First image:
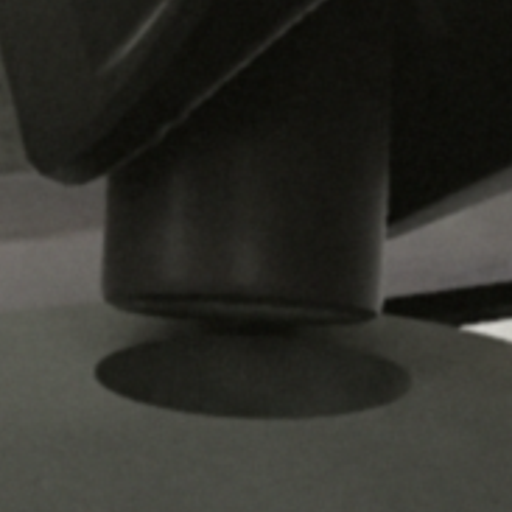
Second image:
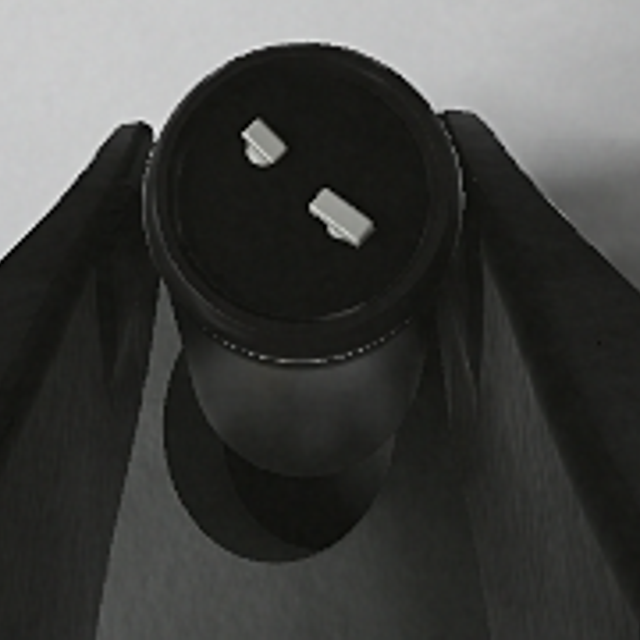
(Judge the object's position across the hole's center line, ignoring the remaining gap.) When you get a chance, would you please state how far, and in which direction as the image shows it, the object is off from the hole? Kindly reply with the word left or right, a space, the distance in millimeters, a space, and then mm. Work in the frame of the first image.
left 1.6 mm

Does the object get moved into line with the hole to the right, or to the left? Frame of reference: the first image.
right

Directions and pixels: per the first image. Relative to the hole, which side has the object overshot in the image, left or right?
Left

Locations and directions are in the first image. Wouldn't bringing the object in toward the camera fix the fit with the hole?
Yes

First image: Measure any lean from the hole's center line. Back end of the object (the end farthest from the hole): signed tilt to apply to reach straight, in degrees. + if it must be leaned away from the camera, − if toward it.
-16°

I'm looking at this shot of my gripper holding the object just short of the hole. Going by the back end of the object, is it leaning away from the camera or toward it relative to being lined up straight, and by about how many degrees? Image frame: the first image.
Away from the camera, 16°

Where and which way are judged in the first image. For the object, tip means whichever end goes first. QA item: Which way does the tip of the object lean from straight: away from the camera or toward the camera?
The tip leans 16° toward the camera.
